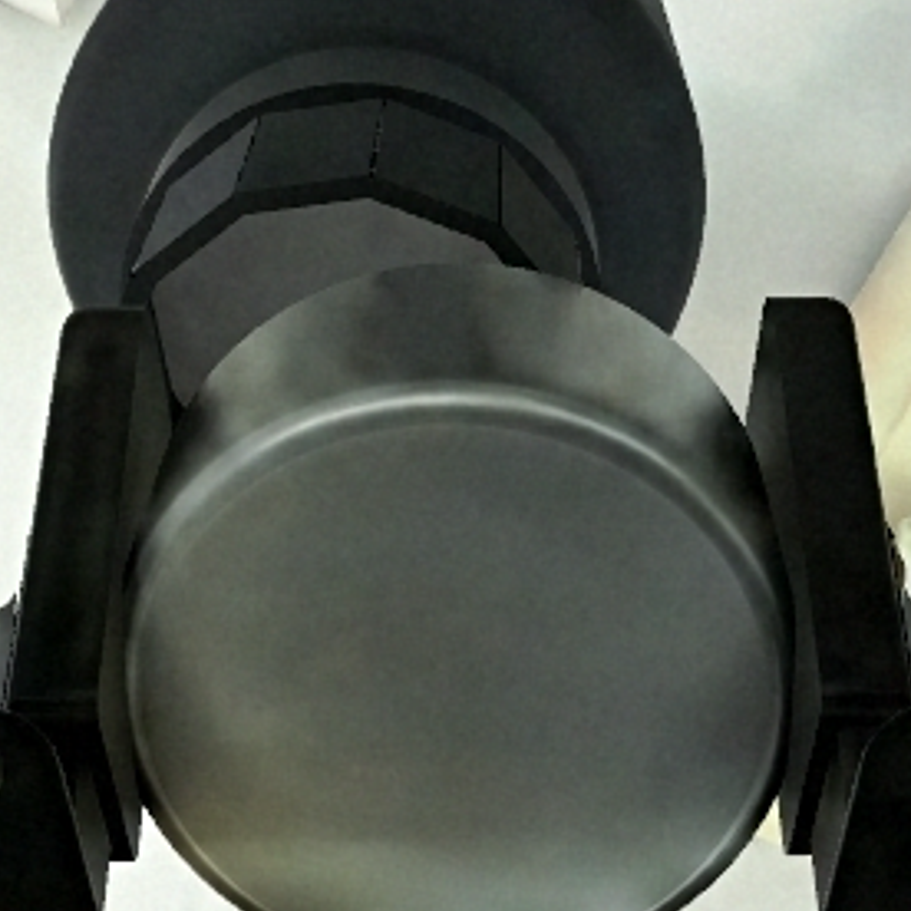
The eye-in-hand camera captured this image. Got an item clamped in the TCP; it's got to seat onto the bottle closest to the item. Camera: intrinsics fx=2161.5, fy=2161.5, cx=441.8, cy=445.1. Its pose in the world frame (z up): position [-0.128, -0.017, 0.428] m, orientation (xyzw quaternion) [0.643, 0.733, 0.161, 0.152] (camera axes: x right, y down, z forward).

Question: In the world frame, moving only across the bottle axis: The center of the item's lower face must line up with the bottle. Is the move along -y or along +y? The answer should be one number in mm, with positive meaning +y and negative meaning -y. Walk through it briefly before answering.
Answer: Move right ≈ -10.3 mm, along [-0.05, 1.00, 0.00]
Move farther from the camera ≈ -4.0 mm, along [1.00, 0.05, 0.00]
y: -10.3 × 1.0 + -4.0 × 0.05 = -10.5 mm
Answer: -10.5
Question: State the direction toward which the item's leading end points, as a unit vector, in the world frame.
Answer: [0.02, 0.02, -1.00]
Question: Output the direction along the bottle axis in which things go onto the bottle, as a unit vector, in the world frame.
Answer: [0.00, 0.00, -1.00]
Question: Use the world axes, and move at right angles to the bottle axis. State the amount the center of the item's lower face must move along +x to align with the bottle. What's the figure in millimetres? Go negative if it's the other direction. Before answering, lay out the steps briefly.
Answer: Move right ≈ -10.3 mm, along [-0.05, 1.00, 0.00]
Move farther from the camera ≈ -4.0 mm, along [1.00, 0.05, 0.00]
x: -10.3 × -0.05 + -4.0 × 1.0 = -3.5 mm
Answer: -3.5
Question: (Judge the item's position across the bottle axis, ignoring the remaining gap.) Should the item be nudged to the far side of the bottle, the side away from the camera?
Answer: No
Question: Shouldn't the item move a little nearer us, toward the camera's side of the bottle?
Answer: Yes
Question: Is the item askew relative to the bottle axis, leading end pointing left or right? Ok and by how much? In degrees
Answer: Right, 1°
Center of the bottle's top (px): [346, 418]
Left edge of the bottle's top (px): [91, 399]
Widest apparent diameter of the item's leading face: 620 px
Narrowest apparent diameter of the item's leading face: 549 px
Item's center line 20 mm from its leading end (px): [452, 680]
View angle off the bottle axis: 25°
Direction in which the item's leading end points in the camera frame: [0.04, -0.41, 0.91]
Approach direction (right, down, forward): [0.02, -0.43, 0.90]
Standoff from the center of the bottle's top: 15.4 mm
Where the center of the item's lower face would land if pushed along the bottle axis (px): [461, 468]
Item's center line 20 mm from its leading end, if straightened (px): [458, 685]
